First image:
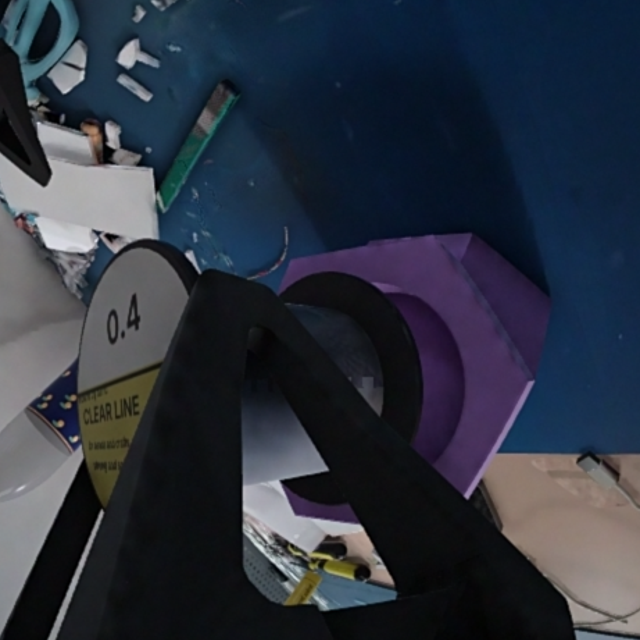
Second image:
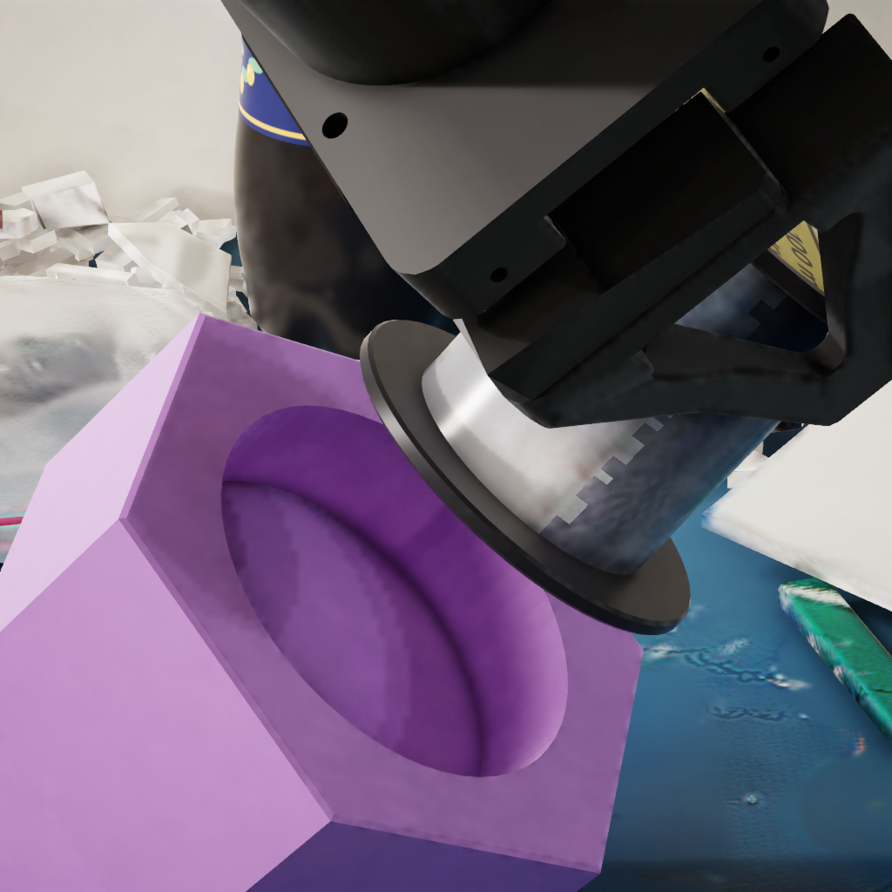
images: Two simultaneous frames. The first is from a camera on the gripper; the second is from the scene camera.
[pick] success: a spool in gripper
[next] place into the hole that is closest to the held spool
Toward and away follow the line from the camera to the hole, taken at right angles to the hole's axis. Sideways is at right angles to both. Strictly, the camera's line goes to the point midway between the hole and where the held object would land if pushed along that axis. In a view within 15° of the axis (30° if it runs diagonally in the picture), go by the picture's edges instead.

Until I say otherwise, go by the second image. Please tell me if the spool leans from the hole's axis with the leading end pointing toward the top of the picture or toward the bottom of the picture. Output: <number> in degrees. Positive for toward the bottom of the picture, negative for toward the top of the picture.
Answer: 5
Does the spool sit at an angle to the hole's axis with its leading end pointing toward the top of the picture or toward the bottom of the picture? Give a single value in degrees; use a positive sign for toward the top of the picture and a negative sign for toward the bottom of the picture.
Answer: -5
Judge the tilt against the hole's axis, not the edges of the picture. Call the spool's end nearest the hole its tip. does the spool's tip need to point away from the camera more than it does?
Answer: yes
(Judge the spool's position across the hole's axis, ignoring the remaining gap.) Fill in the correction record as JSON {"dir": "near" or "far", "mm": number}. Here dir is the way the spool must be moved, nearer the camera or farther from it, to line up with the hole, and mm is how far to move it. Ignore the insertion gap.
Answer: {"dir": "far", "mm": 0.9}
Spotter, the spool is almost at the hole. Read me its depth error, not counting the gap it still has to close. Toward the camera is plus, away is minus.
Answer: +0.9 mm
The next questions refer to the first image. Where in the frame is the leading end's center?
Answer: [325, 389]
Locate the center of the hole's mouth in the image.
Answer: [364, 386]
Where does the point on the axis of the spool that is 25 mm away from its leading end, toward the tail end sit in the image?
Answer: [260, 391]
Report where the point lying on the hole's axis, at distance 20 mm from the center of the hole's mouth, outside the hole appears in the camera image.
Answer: [340, 387]
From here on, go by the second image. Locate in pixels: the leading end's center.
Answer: [521, 481]
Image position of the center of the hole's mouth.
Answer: [399, 586]
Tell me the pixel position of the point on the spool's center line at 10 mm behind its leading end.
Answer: [561, 438]
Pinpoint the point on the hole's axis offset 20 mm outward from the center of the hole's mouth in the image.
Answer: [474, 520]
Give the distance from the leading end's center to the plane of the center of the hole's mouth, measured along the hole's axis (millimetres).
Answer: 32.3
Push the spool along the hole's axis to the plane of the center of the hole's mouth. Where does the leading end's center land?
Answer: [397, 589]
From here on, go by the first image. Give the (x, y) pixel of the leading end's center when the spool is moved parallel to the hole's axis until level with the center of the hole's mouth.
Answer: [366, 387]
